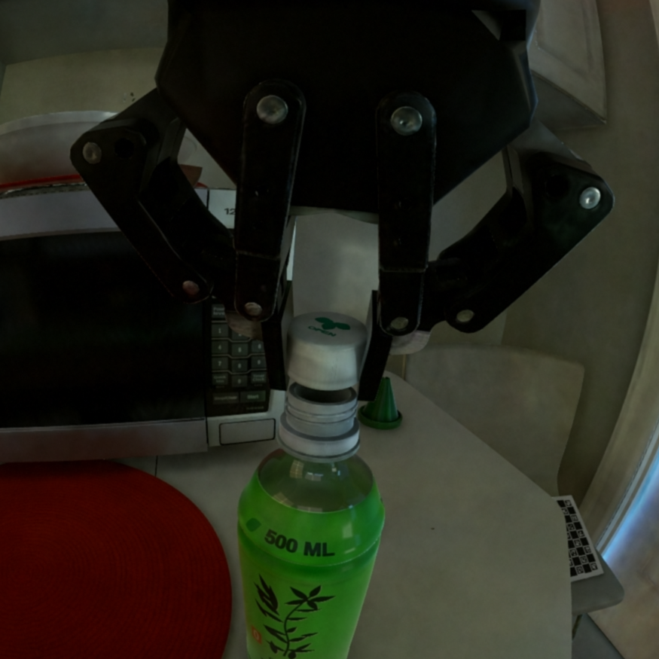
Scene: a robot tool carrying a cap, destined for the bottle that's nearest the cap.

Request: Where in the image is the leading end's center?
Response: (324, 368)
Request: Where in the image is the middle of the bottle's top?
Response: (322, 390)
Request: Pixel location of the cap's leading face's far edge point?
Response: (326, 349)
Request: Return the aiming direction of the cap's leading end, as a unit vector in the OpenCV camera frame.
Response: [-0.07, 0.85, 0.52]
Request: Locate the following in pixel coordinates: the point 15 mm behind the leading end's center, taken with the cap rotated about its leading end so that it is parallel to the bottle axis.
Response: (327, 329)
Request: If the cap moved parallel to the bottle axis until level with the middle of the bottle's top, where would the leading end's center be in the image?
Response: (322, 386)
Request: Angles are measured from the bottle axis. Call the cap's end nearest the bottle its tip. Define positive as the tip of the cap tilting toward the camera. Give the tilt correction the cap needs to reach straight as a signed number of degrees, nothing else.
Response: 12
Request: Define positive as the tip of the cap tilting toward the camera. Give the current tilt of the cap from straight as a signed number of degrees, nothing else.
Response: -12
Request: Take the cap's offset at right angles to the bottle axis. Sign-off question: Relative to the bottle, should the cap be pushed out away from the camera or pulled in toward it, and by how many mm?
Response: In toward the camera, 3.7 mm
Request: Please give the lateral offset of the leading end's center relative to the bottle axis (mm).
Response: 3.7 mm
